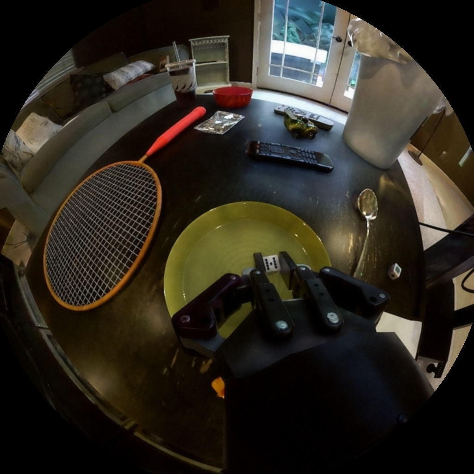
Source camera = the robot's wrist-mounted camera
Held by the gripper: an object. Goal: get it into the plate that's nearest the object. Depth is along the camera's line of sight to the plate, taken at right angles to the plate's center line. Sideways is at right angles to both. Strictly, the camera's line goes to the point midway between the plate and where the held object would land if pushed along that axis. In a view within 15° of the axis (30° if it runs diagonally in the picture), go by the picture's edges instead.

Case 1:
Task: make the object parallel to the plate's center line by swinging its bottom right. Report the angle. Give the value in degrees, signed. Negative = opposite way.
-1

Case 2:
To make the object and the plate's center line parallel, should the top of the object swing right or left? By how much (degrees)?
right, 1°

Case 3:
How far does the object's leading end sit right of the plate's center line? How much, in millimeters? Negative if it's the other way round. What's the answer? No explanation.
13.1

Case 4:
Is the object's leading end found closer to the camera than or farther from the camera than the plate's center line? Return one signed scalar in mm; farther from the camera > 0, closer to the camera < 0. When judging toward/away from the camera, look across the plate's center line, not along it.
13.5

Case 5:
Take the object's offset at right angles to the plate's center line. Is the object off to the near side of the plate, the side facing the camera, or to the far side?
far
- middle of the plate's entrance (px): (251, 275)
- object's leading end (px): (268, 268)
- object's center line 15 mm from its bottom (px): (271, 263)
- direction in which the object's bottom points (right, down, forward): [0.02, 0.46, 0.89]

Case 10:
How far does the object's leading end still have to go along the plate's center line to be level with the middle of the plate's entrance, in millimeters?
Unclear from nearly end-on: roughly 0 to 8 mm. A look from the side would help.
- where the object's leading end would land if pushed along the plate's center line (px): (268, 269)
